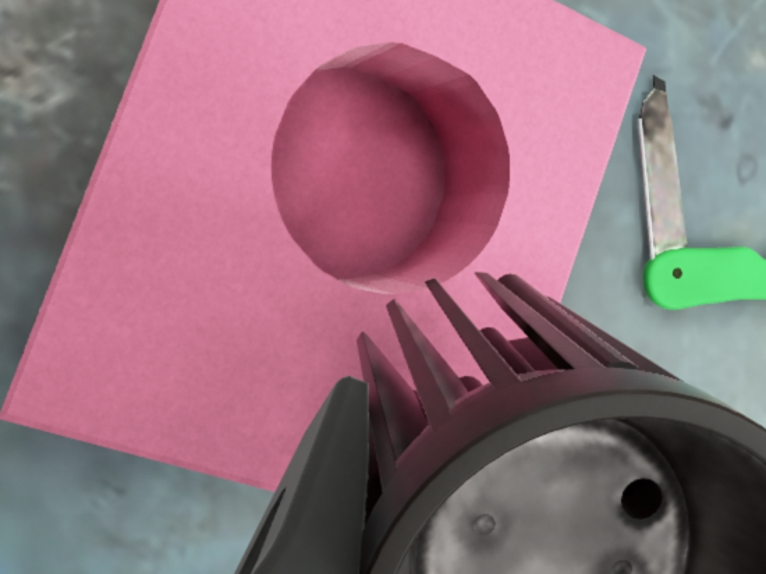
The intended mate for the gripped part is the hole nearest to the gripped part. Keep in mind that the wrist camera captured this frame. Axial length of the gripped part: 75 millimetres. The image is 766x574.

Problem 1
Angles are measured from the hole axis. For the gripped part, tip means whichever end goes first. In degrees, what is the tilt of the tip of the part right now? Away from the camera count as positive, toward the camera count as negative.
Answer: +10°
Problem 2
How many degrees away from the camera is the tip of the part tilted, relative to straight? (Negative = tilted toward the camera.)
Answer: 10°
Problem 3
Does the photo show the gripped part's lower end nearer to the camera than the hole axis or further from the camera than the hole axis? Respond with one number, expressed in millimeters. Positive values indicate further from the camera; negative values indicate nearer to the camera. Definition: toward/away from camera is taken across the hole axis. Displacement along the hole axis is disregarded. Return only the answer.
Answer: +14.7
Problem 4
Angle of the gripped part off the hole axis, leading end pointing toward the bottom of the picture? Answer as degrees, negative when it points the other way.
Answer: -9
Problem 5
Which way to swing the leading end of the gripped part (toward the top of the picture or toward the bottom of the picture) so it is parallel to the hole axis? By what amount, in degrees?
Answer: Down, 9 degrees
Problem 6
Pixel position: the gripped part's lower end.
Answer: (465, 394)
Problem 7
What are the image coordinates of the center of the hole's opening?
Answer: (396, 169)
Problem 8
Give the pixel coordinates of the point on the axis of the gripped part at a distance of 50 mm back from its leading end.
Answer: (542, 525)
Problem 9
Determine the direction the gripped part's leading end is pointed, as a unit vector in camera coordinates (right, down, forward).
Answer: [-0.15, -0.15, 0.98]
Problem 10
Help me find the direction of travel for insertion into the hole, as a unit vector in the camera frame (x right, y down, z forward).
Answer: [-0.35, -0.04, 0.94]
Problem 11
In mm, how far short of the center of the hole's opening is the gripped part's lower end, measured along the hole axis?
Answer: 20.4 mm
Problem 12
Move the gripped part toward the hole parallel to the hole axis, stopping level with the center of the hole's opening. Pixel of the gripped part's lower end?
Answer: (425, 373)
